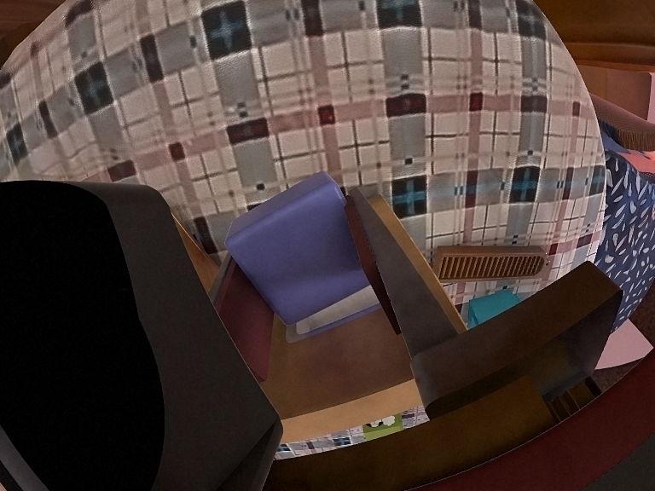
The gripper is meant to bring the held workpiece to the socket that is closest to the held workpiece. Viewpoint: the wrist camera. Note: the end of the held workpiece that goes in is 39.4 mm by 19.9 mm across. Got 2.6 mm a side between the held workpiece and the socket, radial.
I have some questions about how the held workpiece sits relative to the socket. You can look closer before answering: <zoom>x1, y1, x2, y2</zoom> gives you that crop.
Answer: <zoom>210, 140, 490, 420</zoom>
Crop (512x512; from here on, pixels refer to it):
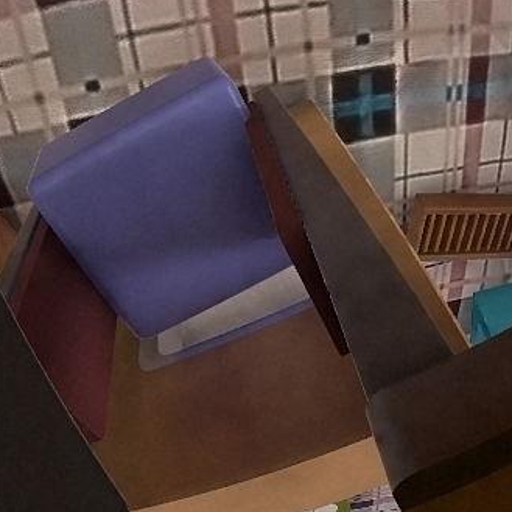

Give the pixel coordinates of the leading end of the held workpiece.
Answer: (219, 276)

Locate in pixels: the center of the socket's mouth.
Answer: (250, 278)

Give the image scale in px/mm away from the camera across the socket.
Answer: 2.9

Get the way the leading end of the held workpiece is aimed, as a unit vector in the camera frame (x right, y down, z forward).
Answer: [0.44, 0.78, 0.45]

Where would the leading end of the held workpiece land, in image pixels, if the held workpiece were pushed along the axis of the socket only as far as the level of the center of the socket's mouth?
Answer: (228, 290)

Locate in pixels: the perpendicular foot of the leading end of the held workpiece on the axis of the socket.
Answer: (241, 263)

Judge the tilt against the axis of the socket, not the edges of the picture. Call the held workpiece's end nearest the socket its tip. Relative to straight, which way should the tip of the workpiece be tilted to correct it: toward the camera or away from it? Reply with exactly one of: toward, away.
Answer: away

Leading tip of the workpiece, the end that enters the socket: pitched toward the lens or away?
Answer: Toward the lens

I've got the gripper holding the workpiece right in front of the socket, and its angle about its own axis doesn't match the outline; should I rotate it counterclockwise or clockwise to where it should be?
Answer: Rotate it 7.4° clockwise.

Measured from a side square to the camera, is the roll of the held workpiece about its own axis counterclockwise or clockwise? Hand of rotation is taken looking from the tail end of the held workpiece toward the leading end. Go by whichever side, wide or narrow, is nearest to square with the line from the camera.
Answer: clockwise

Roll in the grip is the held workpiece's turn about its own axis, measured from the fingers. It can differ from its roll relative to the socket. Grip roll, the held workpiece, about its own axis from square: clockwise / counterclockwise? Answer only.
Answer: counterclockwise
